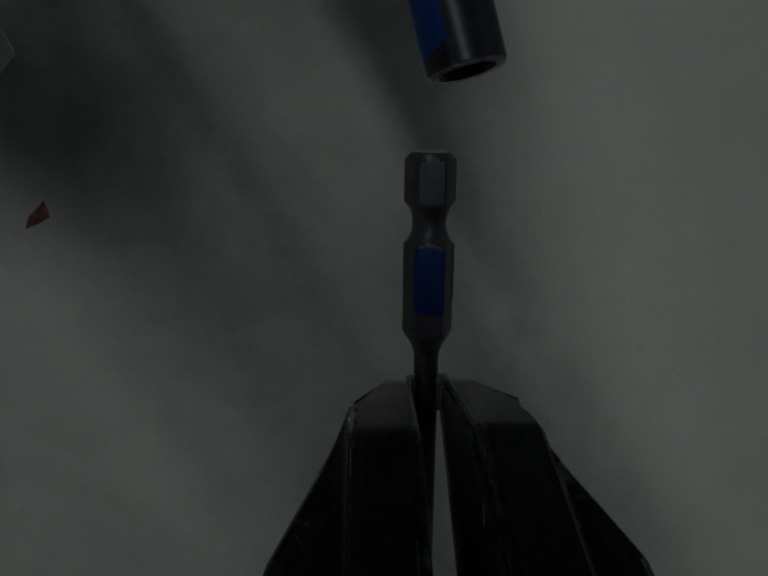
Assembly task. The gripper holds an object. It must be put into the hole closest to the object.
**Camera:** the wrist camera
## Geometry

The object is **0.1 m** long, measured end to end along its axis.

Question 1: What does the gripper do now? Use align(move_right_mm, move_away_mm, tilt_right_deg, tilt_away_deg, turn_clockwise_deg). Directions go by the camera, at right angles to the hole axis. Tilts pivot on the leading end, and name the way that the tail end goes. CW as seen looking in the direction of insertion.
align(6.9, -6.5, 16, -11, 0)

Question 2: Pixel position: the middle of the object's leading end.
(430, 151)

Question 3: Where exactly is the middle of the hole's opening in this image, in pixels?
(467, 71)

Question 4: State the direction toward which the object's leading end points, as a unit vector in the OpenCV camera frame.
[0.01, -0.96, -0.27]

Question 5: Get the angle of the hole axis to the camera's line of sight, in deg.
79°

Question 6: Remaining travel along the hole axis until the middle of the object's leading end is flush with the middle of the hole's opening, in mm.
7.6 mm

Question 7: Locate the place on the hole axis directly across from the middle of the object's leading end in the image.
(481, 132)

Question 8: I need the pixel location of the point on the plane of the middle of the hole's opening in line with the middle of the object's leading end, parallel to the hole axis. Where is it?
(417, 95)

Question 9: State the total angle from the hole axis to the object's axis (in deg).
19°
